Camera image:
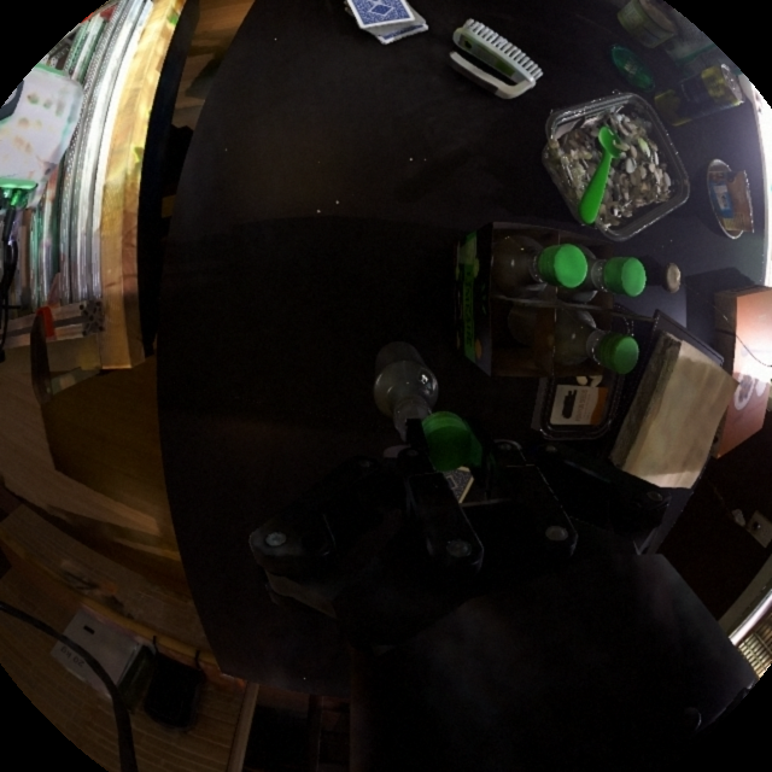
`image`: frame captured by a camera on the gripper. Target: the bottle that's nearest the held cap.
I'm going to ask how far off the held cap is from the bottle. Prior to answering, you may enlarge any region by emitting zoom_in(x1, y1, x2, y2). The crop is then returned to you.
zoom_in(380, 340, 510, 470)
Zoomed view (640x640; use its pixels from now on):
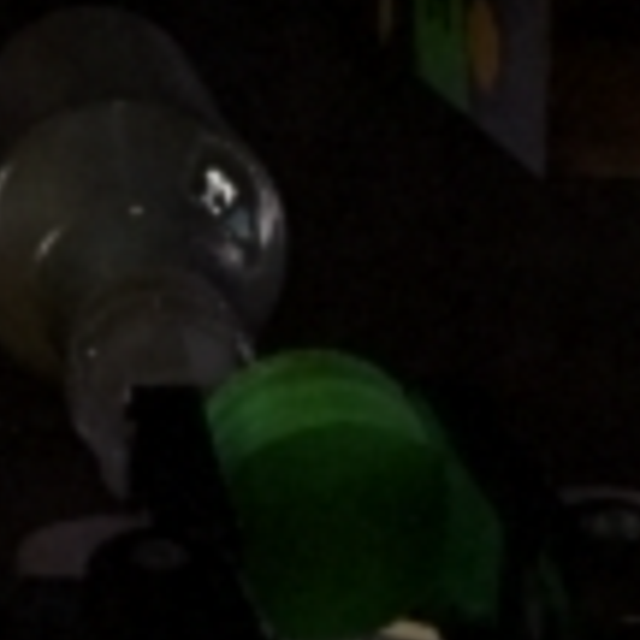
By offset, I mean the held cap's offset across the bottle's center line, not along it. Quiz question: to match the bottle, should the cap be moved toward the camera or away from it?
Away from it
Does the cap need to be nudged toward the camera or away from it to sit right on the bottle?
Away from it
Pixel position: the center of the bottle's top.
(178, 442)
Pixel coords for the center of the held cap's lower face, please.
(302, 459)
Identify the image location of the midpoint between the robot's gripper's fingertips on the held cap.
(294, 459)
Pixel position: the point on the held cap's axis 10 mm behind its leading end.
(320, 503)
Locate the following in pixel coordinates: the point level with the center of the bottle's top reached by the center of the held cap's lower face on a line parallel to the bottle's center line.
(268, 376)
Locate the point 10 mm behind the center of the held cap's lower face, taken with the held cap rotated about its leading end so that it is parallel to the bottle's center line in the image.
(320, 503)
